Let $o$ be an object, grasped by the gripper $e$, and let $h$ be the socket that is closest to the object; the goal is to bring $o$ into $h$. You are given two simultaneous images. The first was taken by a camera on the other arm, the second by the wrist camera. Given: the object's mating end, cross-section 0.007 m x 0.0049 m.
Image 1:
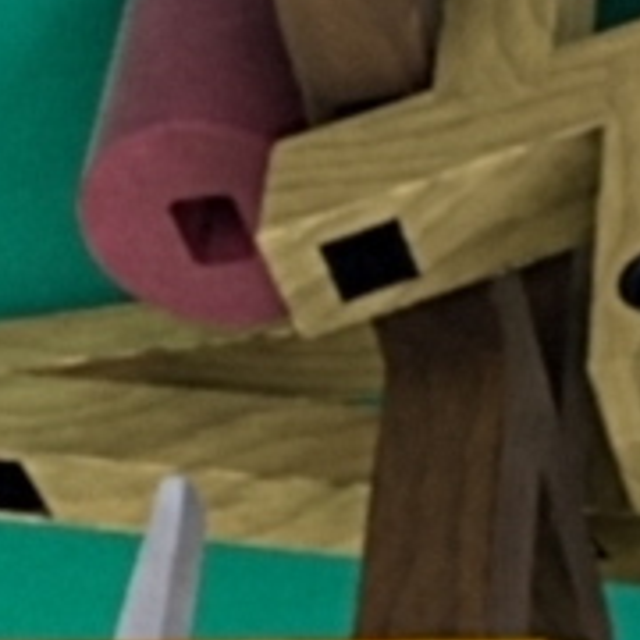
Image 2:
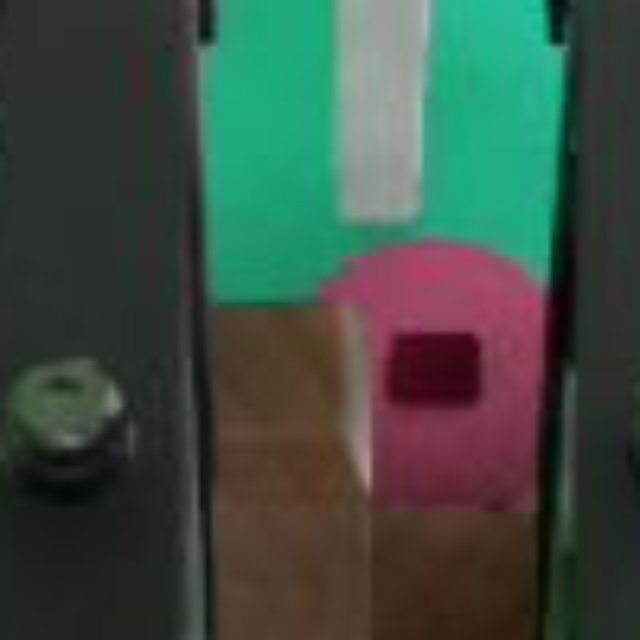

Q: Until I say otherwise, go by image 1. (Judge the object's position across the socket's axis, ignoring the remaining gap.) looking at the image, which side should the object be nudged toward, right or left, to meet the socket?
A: left
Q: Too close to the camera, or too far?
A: Too far.
